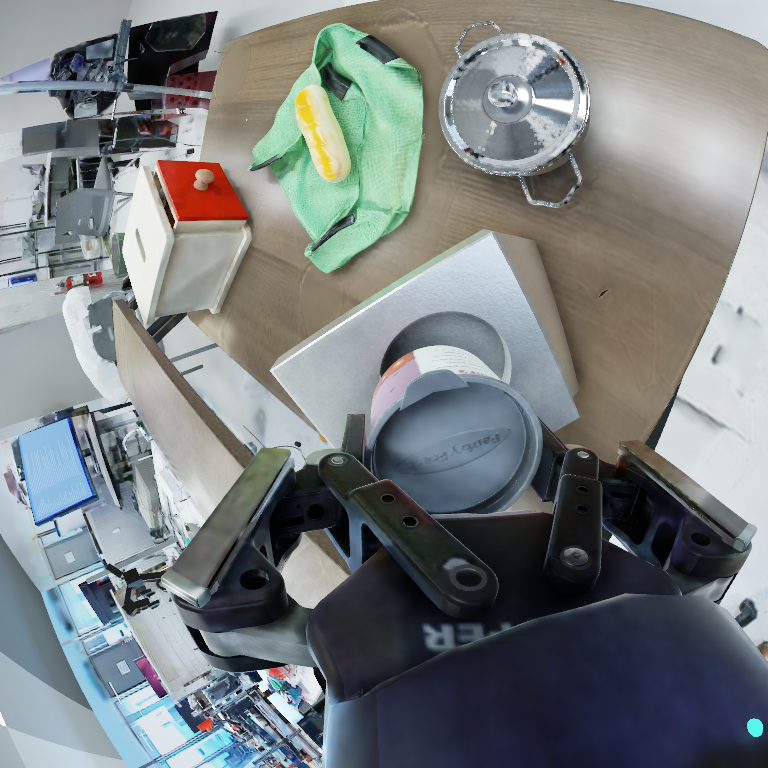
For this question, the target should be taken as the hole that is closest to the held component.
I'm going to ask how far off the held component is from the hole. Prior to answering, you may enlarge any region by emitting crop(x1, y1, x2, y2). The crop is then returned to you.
crop(260, 240, 590, 570)
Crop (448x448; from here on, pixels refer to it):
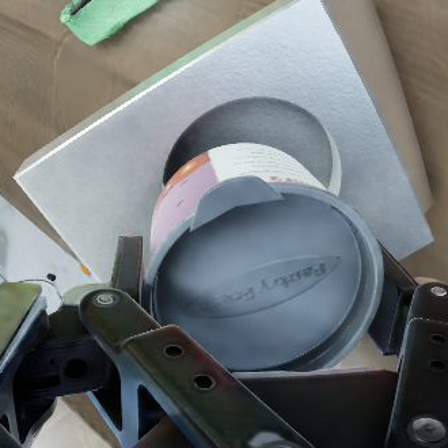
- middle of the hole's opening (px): (253, 185)
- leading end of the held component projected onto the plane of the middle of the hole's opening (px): (236, 216)
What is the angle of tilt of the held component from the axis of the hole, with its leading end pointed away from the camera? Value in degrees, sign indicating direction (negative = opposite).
4
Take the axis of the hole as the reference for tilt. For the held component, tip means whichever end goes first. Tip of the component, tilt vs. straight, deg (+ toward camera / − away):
-4°
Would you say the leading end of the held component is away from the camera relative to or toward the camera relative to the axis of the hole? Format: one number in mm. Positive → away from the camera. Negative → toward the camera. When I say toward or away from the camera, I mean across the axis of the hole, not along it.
9.9
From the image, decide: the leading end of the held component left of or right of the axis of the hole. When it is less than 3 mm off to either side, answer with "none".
left
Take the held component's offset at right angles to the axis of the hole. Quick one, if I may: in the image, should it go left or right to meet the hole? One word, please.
right
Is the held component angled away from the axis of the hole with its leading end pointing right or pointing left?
left
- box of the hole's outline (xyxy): [162, 97, 341, 263]
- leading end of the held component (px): (238, 226)
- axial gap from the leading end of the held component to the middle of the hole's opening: 7.7 mm
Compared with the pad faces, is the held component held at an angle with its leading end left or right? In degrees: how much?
0°
